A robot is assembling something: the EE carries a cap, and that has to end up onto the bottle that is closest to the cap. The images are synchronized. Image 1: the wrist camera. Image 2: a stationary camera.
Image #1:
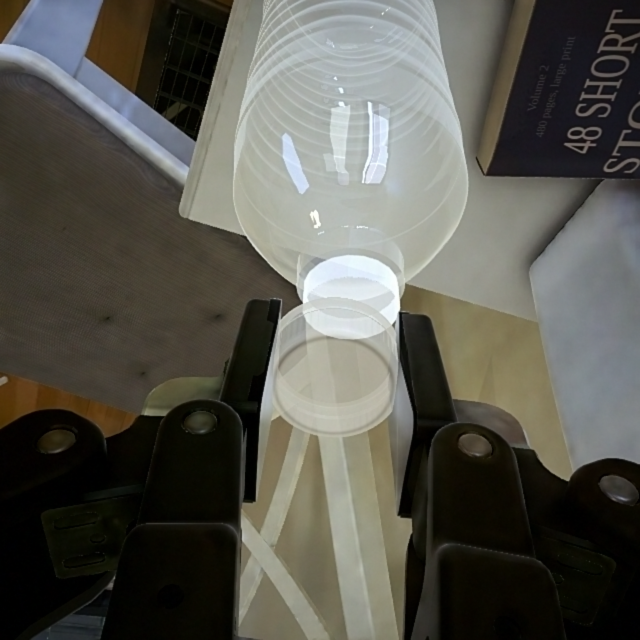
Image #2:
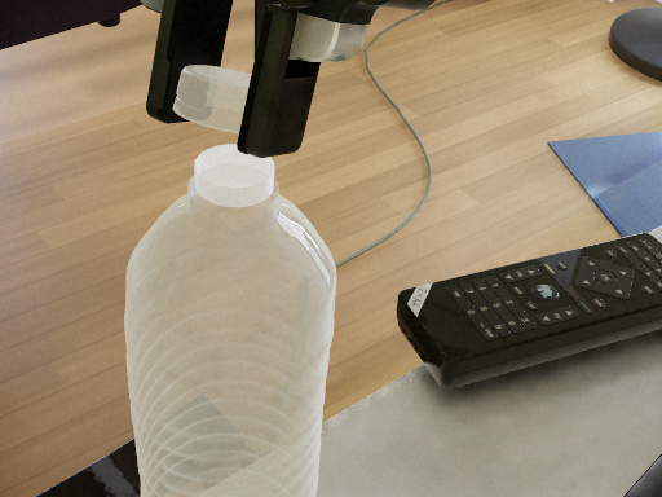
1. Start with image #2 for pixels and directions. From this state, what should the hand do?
Swing the cap's rear end 11 deg left and 18 deg to the near side, pivoting on its leading end. Shift the cap 2.8 mm right and 2.3 mm to the near side. Then push it straight on.
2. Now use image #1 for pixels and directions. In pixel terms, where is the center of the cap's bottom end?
(334, 355)
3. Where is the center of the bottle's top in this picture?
(350, 310)
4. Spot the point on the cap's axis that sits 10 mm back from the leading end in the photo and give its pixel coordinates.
(333, 383)
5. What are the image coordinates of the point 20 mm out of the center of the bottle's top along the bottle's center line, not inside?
(351, 385)
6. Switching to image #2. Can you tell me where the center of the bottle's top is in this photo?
(234, 164)
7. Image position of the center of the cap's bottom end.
(224, 119)
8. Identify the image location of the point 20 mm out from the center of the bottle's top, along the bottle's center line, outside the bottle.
(235, 100)
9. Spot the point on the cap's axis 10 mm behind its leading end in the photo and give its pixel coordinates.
(232, 82)
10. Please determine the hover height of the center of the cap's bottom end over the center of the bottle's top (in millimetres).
12.8 mm
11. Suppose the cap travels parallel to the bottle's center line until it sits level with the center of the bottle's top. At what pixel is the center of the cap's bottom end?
(224, 160)
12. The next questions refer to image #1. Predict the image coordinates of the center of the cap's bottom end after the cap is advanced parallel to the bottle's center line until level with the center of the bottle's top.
(334, 308)
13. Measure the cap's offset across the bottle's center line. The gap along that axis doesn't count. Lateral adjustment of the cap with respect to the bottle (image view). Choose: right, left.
Right
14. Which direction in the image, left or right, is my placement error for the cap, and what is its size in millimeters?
Left, 3.6 mm
